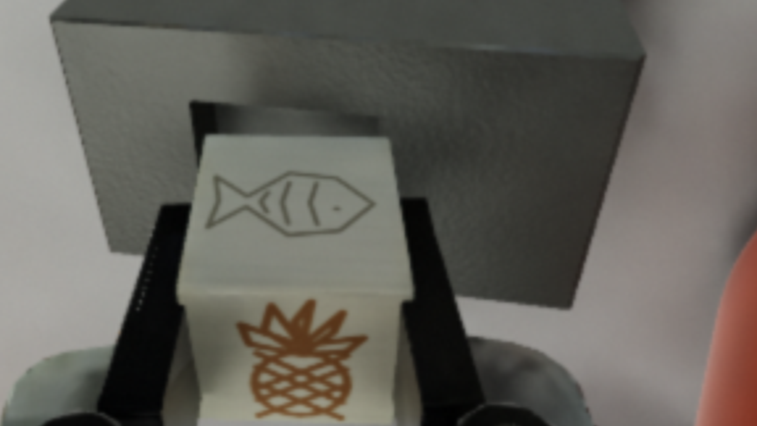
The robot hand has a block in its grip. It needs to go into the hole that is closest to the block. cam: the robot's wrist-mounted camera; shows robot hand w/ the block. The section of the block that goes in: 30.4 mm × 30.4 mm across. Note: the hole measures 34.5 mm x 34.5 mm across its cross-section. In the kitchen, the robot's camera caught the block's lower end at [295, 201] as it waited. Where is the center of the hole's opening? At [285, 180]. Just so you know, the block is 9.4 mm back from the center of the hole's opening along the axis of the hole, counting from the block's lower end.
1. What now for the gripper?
Swing the block's tail end 9° left and 2° to the far side, pivoting on its leading end. Turn it 2° counterclockwise, as seen from its tail end. Shift the block 2.8 mm left and 5.0 mm to the far side. Then guide it straight in.
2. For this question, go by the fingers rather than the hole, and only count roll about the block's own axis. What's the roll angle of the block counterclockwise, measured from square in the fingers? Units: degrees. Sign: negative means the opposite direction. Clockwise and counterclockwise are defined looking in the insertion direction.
-1
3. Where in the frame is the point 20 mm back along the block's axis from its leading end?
[295, 297]
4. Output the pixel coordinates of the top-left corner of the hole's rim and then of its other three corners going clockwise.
[187, 100], [379, 116], [373, 253], [207, 233]
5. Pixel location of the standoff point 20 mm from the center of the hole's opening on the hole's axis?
[262, 263]
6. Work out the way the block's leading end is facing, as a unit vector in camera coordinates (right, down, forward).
[0.01, -0.54, 0.84]
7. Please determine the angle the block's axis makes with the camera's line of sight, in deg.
45°
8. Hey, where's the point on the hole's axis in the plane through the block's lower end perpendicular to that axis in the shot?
[275, 216]
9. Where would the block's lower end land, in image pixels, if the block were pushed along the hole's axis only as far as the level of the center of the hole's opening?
[304, 165]
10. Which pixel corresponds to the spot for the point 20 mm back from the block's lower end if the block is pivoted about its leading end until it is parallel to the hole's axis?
[272, 296]
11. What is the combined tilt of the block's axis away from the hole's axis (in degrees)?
10°
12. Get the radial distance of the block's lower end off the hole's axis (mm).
5.7 mm
